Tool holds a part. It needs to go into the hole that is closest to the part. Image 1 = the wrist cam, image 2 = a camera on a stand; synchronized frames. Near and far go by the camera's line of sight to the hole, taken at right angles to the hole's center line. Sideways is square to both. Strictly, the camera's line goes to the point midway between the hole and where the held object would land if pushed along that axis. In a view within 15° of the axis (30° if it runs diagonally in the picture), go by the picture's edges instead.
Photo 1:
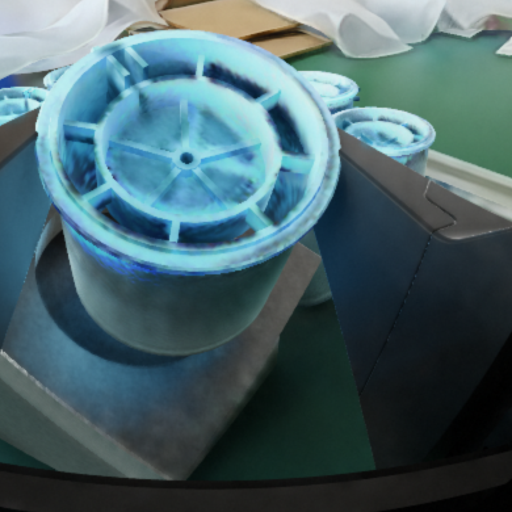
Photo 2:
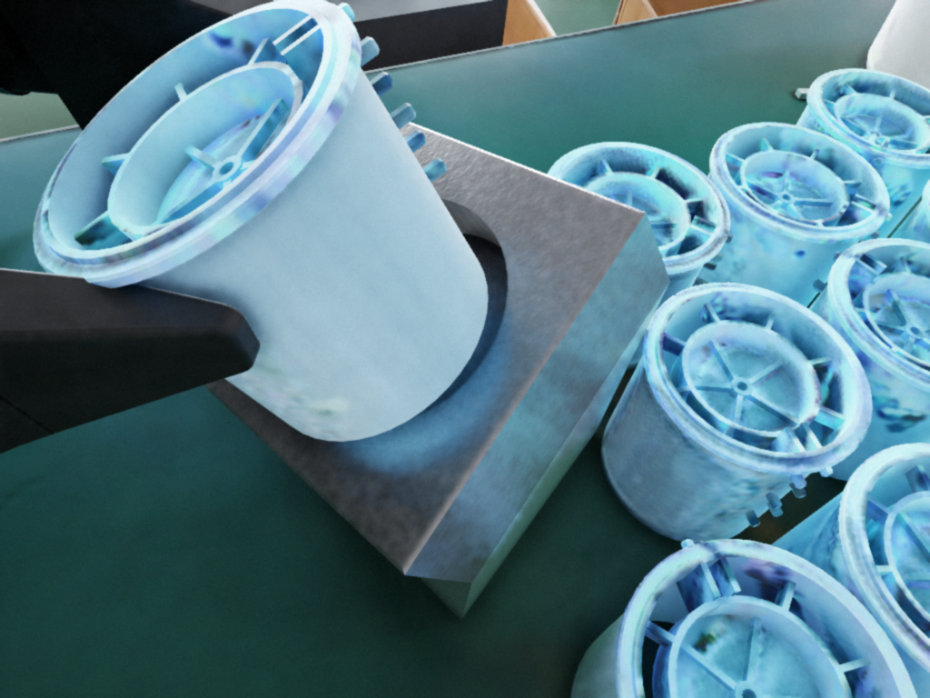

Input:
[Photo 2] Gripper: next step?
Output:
Tilt the part's rear end 9° toward the bottom of the picture and 6° toward the viewer, pivoting on its leading end. Shift the part 6.3 mm toward the top of the picture and 4.8 mm away from the viewer. Then guide it straight in.

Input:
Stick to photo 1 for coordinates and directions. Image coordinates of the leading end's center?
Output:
(173, 262)

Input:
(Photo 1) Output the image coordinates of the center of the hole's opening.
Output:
(138, 268)

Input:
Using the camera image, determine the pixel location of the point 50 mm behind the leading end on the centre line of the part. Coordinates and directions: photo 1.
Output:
(188, 142)

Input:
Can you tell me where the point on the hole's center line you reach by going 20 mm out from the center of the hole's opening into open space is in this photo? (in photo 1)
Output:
(154, 233)

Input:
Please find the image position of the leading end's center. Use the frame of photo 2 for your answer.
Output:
(373, 328)

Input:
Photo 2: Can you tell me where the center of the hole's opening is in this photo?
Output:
(392, 304)

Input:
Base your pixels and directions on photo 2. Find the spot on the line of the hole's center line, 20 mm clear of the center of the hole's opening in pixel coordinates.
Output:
(339, 262)

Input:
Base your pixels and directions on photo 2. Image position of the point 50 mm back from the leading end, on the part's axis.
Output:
(204, 144)

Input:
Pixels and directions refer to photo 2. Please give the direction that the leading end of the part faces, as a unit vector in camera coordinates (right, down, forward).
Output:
[0.39, 0.52, 0.76]

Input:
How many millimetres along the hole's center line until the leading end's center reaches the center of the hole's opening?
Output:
6.0 mm

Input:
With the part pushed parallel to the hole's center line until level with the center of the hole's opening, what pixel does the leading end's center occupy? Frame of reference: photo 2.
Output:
(388, 338)

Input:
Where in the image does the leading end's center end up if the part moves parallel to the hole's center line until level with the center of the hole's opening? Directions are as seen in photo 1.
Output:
(167, 272)
